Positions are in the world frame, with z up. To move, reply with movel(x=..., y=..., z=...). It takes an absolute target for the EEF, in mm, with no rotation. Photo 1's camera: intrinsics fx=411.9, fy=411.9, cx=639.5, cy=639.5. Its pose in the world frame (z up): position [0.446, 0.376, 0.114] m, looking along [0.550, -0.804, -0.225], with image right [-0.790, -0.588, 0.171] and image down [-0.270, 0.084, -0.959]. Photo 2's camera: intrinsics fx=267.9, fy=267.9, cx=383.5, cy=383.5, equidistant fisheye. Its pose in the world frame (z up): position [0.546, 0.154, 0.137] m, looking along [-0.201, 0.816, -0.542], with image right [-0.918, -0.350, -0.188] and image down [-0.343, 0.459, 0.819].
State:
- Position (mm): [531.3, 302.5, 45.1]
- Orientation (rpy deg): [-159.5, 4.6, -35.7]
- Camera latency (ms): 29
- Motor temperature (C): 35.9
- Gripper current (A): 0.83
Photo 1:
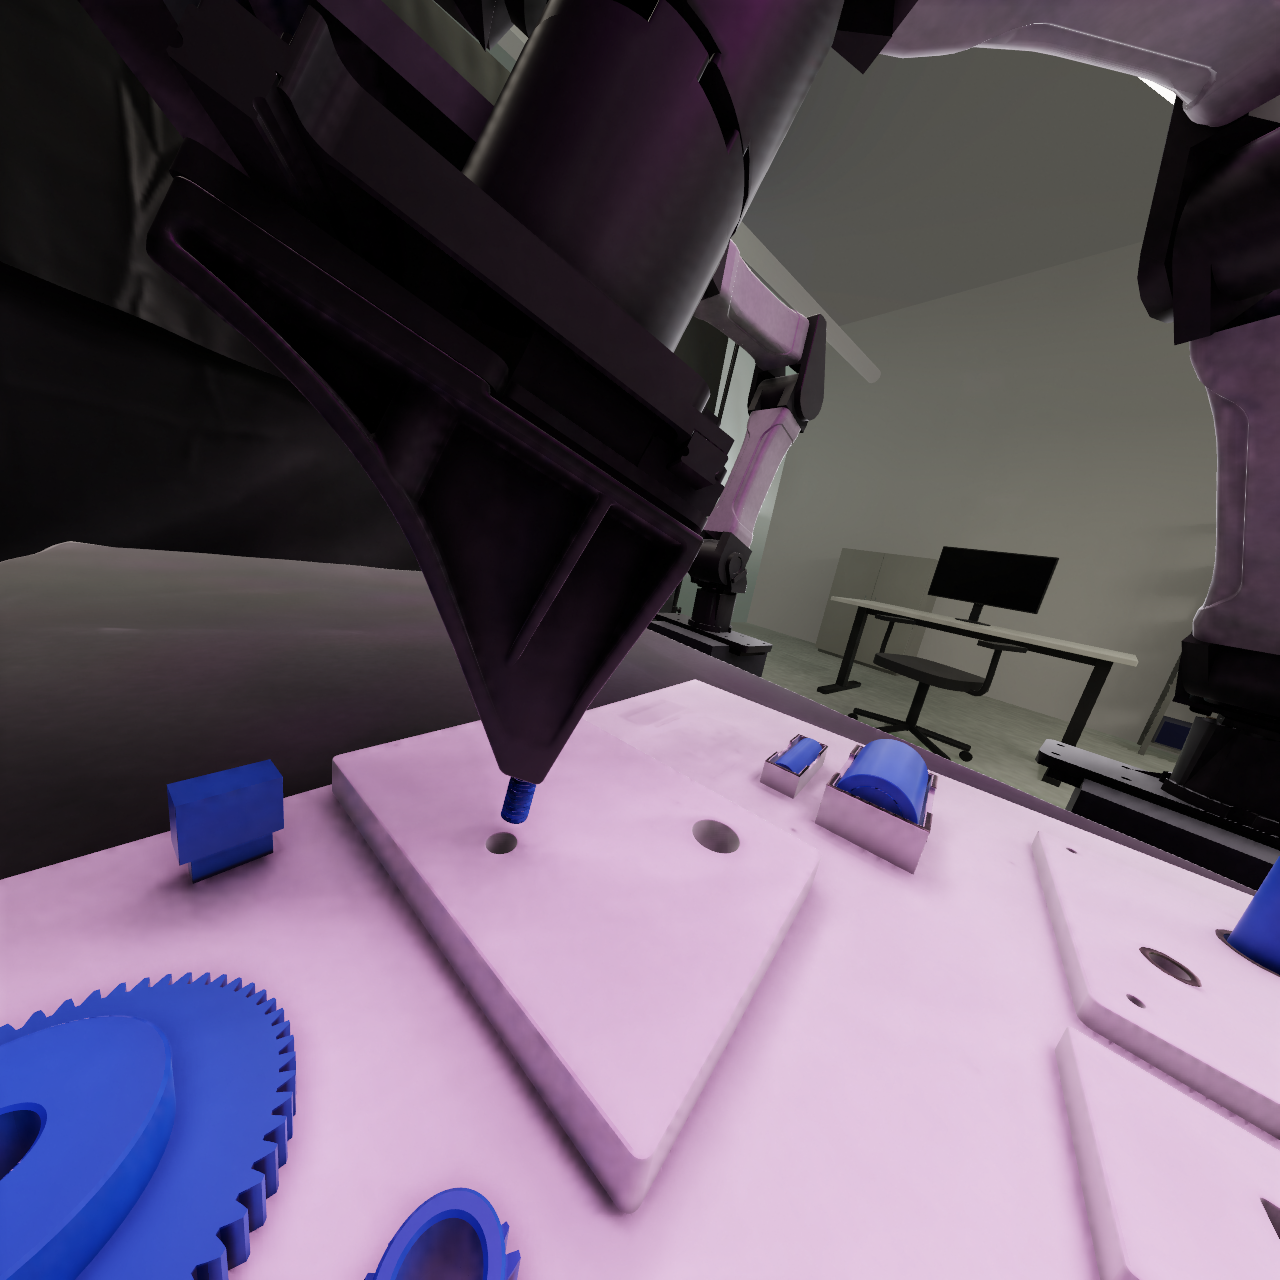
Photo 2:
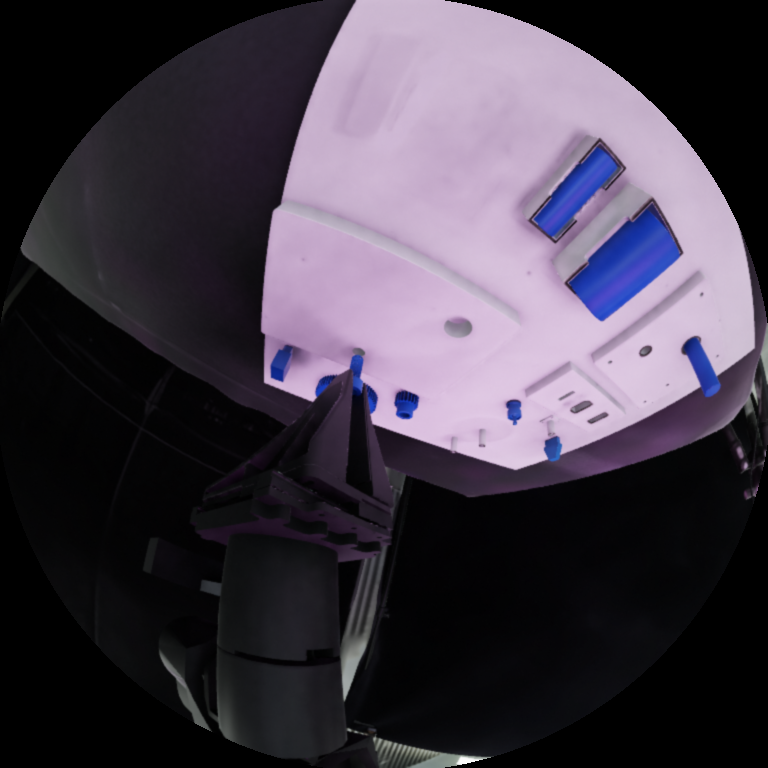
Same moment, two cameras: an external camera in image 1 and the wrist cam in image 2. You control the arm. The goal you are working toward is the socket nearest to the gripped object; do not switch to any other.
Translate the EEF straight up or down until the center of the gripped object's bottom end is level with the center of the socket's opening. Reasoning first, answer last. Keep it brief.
Now at [531.3, 302.5, 45.1]
Move by [0.0, 0.0, -8.1]
x: 531.3 + 0.0 = 531.3
y: 302.5 + 0.0 = 302.5
z: 45.1 - 8.1 = 37.0
Answer: movel(x=531.3, y=302.5, z=37.0)
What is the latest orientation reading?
[-159.5, 4.6, -35.7]
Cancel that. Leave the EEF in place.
movel(x=531.3, y=302.5, z=45.1)
